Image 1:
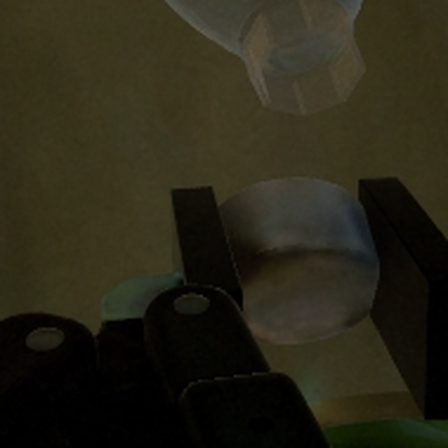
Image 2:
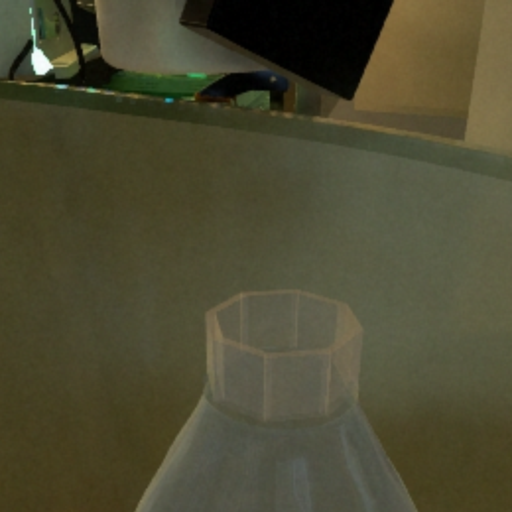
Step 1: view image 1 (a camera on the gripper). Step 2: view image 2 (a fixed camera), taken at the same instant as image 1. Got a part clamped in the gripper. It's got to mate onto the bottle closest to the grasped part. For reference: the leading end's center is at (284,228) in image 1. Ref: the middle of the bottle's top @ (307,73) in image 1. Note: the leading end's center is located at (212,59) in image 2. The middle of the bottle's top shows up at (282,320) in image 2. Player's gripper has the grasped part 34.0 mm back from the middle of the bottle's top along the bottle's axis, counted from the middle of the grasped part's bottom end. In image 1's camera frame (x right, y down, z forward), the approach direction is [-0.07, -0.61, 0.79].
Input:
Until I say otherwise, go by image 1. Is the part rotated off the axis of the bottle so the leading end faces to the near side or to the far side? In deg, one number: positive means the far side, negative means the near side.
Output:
-1.2

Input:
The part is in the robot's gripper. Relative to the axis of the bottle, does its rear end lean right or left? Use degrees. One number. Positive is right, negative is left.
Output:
-2.1

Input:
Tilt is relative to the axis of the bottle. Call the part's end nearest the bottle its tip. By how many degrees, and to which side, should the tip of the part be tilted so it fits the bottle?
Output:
2.1° to the left

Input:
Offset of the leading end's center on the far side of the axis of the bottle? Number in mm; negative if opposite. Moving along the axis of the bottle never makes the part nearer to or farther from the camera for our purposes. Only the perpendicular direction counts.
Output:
2

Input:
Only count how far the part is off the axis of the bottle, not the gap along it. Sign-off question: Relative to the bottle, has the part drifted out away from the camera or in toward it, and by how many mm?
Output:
Out away from the camera, 2 mm
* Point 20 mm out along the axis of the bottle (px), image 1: (331,146)
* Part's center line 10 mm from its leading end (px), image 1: (294,277)
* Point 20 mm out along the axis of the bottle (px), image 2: (287,182)
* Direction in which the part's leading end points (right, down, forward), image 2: [0.03, 0.86, 0.51]
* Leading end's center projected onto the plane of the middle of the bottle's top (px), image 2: (216,300)
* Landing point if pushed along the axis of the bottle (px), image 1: (251,95)
